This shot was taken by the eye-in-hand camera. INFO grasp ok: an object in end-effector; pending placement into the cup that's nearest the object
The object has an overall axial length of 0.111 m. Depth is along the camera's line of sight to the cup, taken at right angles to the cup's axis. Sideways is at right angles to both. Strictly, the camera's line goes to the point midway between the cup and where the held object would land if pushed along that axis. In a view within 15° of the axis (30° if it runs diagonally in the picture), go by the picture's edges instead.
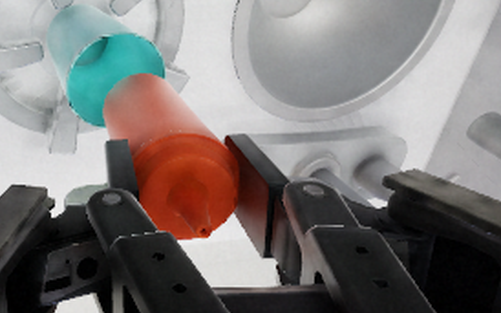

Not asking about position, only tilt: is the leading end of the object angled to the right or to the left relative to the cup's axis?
Right

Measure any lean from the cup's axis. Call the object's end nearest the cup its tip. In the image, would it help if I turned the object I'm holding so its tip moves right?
No

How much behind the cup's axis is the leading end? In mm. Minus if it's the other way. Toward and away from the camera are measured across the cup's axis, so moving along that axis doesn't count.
+15.1

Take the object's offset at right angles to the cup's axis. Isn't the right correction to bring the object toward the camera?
Yes

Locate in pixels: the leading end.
(141, 110)

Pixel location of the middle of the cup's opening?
(116, 82)

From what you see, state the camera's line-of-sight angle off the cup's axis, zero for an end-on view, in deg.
30.7 deg

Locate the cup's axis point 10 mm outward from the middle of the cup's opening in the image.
(123, 91)

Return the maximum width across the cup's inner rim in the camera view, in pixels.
101 px

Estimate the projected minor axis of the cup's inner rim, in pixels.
85 px

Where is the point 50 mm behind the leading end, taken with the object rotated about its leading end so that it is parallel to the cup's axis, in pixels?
(190, 169)

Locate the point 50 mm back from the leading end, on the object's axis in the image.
(161, 148)

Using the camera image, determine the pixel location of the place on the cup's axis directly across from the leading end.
(122, 89)

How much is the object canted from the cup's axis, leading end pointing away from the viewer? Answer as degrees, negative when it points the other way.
+16.9

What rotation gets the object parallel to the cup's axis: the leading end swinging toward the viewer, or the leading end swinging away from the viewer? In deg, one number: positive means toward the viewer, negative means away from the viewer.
+16.9
